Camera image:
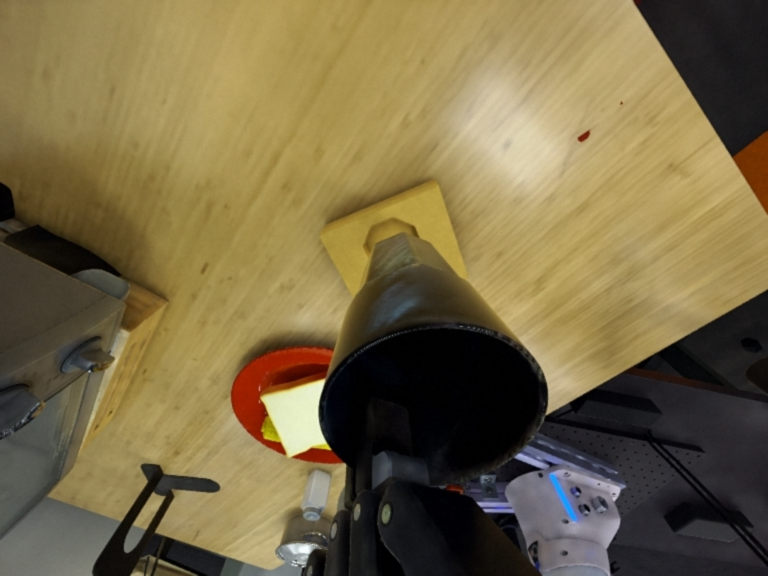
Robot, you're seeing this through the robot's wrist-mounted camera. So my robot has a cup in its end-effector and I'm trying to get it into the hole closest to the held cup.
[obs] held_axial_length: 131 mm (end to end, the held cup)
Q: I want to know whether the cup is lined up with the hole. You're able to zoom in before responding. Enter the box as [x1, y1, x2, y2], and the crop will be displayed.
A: [200, 40, 650, 490]
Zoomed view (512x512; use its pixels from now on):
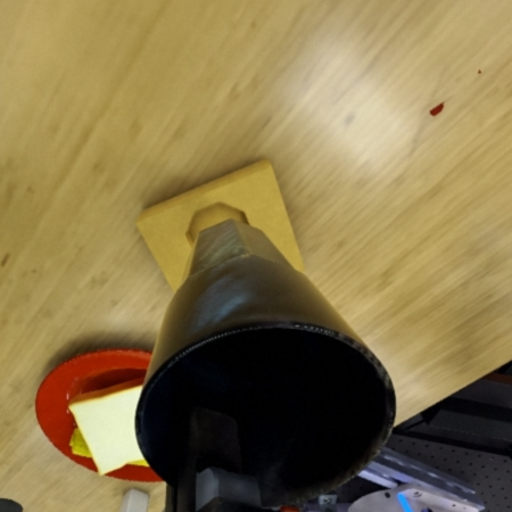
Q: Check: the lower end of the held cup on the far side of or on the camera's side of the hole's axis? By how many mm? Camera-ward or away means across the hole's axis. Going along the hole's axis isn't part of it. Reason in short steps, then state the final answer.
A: Leading end at (230, 259), hole at (219, 234)
Gap along the axis ≈ 83.6 mm
Pushed straight in, it lands at (228, 216)
Its miss has a component of 18.6 px towards the camera
Scale that way ≈ 1.1 px/mm
Offset = 18.6 / 1.1 = 16.9 mm
Final answer: 16.9 mm to the camera's side
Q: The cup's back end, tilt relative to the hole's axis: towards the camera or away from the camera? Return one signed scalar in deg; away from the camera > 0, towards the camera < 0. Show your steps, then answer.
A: If it were straight, the cup would be seen about 26° from end-on
It's seen about 23° from end-on
Its back end leans 26 - 23 = 3° towards the camera, so its leading end points away from the camera
Final answer: -3
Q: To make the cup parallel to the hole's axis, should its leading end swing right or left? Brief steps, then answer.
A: Leading end at (230, 259)
50 mm back along its center line: (237, 297)
If it were straight, that would be at (231, 302)
The difference has a component of 6.0 px right
At about 1.97 px/mm, that's 6.0 / 1.97 = 3.0 mm
Its back end leans asin(3.0 / 50) = 3° that way, so its leading end points left
Final answer: right
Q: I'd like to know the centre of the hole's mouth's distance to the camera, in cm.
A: 30.2 cm
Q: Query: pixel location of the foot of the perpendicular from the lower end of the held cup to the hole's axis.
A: (217, 282)
